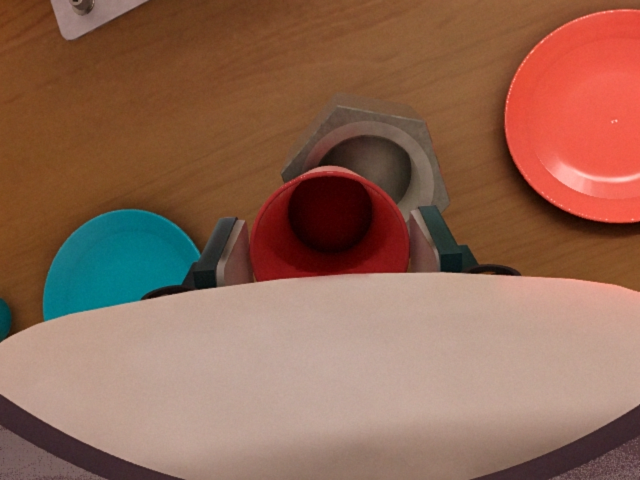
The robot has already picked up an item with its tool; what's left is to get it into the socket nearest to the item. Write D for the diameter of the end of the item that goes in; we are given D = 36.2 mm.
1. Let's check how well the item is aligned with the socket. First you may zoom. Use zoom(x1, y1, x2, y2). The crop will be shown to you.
zoom(150, 40, 460, 350)
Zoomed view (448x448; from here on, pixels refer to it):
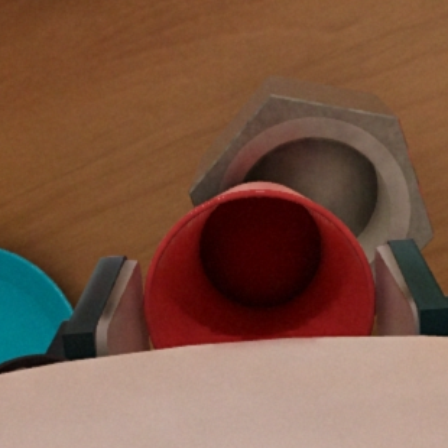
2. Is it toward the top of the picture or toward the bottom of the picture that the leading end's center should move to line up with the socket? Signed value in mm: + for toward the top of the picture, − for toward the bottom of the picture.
6.1
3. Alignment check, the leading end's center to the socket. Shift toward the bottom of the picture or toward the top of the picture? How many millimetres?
Up, 6.1 mm
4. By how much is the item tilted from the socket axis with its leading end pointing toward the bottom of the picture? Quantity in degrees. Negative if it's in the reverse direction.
5
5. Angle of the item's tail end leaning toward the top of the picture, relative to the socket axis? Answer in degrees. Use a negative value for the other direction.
5
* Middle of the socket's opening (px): (312, 215)
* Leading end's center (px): (260, 246)
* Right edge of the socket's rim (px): (390, 215)
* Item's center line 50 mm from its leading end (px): (259, 301)
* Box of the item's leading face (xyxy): [194, 181, 326, 310]
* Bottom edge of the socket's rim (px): (310, 288)
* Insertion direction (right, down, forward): [0.02, -0.32, 0.95]
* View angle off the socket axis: 14°
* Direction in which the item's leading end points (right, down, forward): [0.02, -0.24, 0.97]
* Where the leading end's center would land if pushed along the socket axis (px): (260, 239)
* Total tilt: 5°
